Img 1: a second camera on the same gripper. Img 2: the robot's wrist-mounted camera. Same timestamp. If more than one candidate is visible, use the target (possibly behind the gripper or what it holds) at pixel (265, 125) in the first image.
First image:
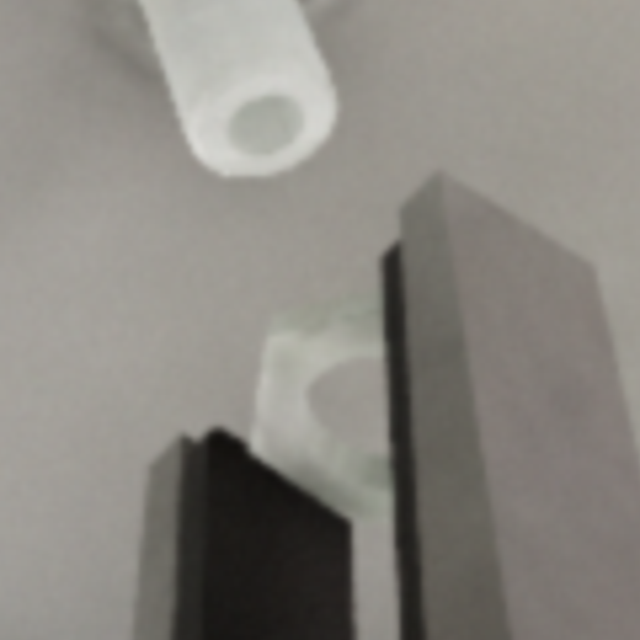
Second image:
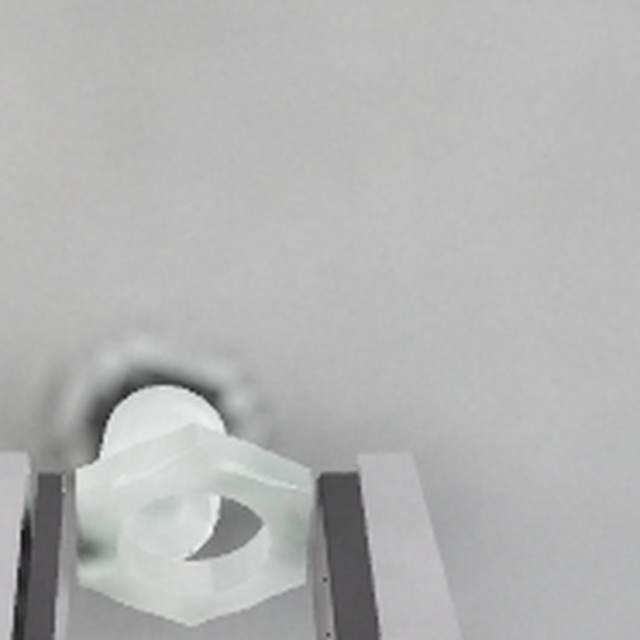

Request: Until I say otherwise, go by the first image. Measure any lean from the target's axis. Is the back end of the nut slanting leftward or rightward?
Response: It slants leftward.

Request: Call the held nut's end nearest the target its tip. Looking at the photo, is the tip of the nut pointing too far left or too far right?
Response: It's pointing too far right.

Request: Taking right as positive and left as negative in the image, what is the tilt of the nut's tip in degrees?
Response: 18°

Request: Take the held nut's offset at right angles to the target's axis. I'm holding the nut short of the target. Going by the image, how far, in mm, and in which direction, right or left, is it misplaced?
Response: 1.2 mm, right

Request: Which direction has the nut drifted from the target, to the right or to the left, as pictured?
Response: It has drifted to the right.

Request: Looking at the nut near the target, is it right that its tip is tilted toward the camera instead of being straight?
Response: No

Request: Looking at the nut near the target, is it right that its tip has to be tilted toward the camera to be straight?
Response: Yes

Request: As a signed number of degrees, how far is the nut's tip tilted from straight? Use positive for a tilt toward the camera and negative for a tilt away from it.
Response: -18°

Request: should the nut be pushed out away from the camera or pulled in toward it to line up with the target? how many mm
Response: pulled in toward the camera, 8.4 mm

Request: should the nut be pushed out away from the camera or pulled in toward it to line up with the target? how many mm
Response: pulled in toward the camera, 8.4 mm
